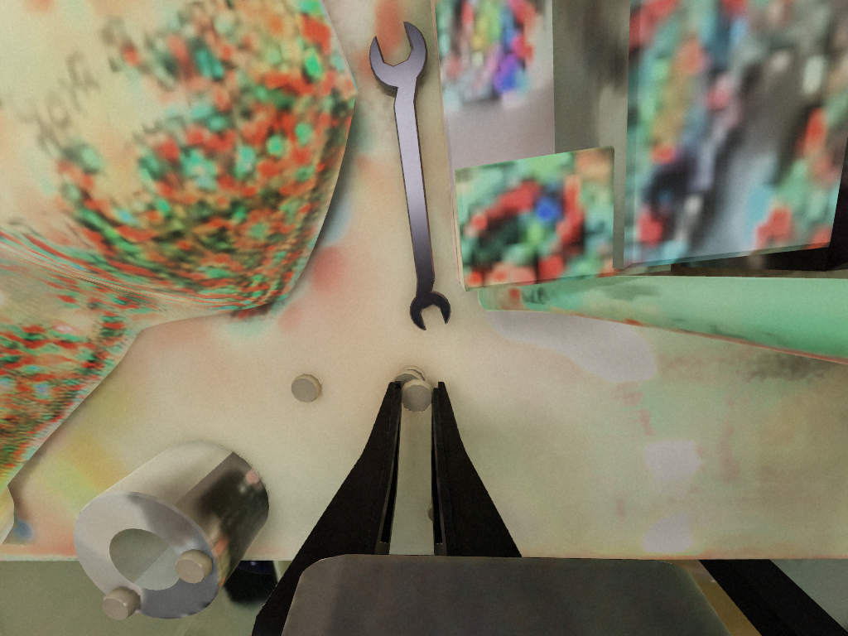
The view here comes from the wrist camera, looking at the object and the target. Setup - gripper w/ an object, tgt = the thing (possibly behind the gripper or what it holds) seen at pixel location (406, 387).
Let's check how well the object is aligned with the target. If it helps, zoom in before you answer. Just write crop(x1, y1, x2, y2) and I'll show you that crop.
crop(350, 320, 450, 420)
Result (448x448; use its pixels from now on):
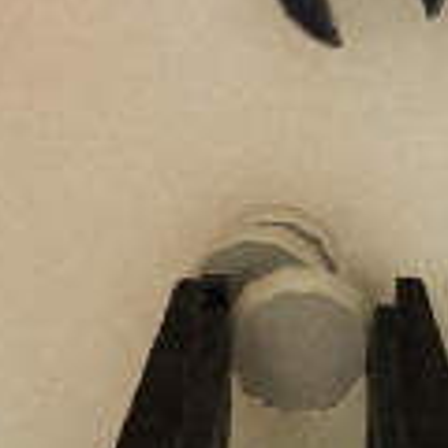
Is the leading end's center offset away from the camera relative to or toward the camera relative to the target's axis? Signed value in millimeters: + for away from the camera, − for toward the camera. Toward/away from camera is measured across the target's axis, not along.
0.4
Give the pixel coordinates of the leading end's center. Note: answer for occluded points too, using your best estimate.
x=300, y=331
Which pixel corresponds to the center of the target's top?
x=255, y=301
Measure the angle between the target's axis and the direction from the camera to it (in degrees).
27.1 degrees
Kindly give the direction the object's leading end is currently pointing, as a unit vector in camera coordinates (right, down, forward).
[-0.01, -0.22, 0.98]
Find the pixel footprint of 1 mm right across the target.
9.1
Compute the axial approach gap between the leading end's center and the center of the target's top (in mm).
3.0 mm
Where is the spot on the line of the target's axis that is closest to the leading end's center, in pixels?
x=251, y=314
